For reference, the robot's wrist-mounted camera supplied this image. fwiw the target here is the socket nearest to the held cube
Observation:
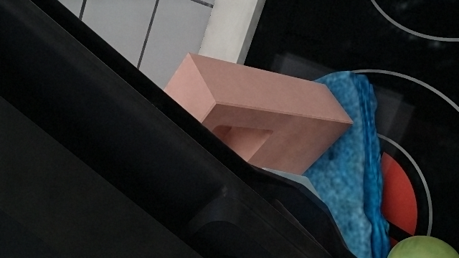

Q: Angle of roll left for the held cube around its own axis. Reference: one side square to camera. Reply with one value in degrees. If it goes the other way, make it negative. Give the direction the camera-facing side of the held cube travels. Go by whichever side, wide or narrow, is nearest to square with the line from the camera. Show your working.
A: Across its leading end, its midline runs from [238, 216] to [286, 169]
Square to the camera, that would run from [228, 211] to [295, 176]
So it's rolled about 32° left
So: 32
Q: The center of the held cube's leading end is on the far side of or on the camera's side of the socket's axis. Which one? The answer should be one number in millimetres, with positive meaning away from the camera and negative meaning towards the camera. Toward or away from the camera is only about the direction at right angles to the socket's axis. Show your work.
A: Leading end at [261, 193], socket at [225, 154]
Gap along the axis ≈ 14.3 mm
Pushed straight in, it lands at [243, 159]
Its miss has a component of 13.2 px away from the camera
Scale that way ≈ 1.44 px/mm
Offset = 13.2 / 1.44 = 9.2 mm
So: 9.2
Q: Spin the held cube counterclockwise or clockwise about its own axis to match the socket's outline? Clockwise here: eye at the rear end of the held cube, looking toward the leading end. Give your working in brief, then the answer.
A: Across its leading end, its midline runs from [238, 216] to [286, 169]
Matched to the socket, that would run from [241, 216] to [283, 169]
So it's rolled about 6° clockwise
So: Counterclockwise
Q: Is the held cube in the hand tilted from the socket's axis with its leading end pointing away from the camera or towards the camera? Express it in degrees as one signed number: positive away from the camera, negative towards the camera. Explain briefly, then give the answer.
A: If it were straight, the held cube would be seen about 67° from end-on
It's seen about 62° from end-on
Its rear end leans 67 - 62 = 5° towards the camera, so its leading end points away from the camera
So: 5
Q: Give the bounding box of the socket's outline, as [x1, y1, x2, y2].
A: [174, 124, 275, 179]
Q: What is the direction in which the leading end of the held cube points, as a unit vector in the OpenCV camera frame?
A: [-0.37, -0.71, 0.60]
